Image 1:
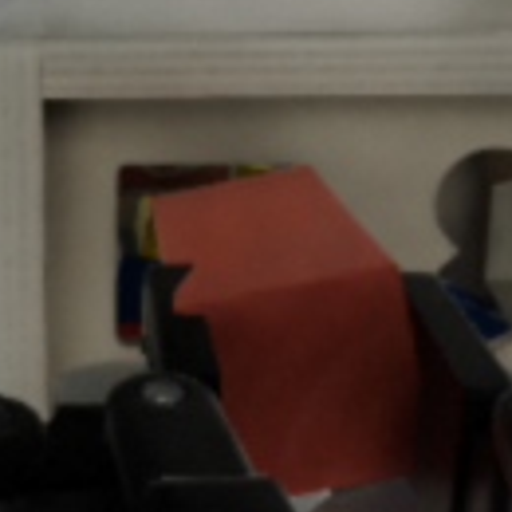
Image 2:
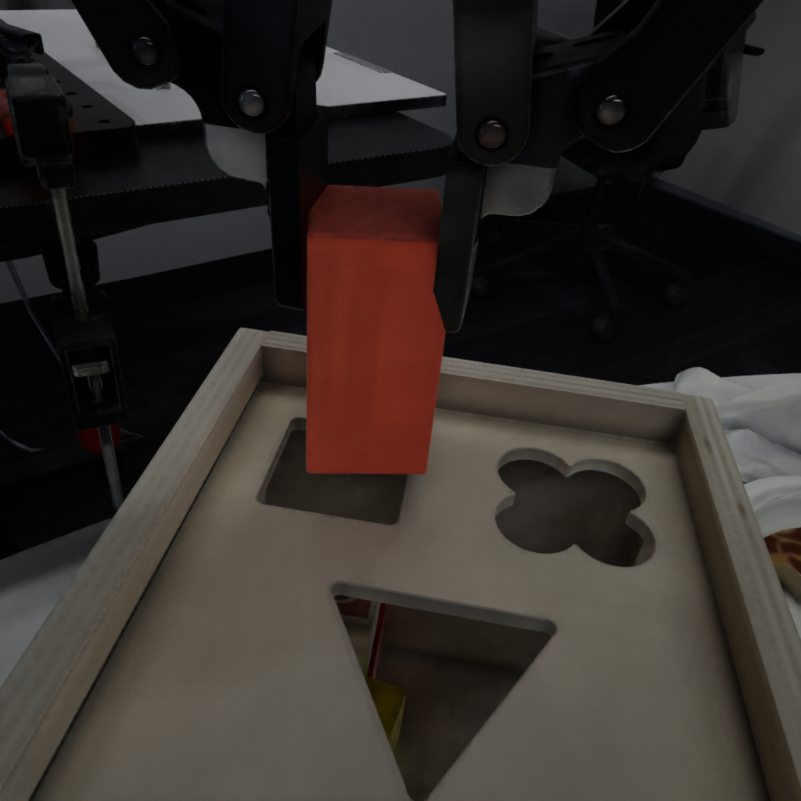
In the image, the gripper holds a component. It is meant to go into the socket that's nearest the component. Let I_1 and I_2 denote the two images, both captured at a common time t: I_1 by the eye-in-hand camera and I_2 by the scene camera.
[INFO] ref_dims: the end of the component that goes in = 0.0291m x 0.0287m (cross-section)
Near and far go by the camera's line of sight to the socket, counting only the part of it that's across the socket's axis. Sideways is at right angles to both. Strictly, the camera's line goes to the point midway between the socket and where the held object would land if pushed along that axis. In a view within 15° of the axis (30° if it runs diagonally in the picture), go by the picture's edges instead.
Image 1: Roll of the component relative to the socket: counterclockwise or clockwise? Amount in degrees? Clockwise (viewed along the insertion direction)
Counterclockwise, 13 deg
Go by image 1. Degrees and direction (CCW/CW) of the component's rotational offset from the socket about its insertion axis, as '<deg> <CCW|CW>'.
13 CCW
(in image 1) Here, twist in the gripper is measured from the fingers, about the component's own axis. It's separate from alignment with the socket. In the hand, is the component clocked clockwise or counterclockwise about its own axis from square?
Counterclockwise
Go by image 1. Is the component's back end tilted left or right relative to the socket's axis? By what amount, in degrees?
Left, 1 deg
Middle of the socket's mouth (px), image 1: [209, 256]
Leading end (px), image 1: [245, 256]
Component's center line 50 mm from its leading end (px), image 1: [291, 361]
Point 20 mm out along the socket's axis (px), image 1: [223, 290]
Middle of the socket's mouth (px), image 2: [340, 466]
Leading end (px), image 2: [364, 437]
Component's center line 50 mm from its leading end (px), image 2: [374, 255]
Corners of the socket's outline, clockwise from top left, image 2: [292, 416], [415, 436], [397, 526], [254, 501]
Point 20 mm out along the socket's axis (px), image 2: [344, 404]
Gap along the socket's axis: 9 mm
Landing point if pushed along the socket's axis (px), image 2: [362, 463]
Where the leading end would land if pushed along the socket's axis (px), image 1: [238, 243]
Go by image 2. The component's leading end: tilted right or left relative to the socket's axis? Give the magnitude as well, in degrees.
Right, 1 deg
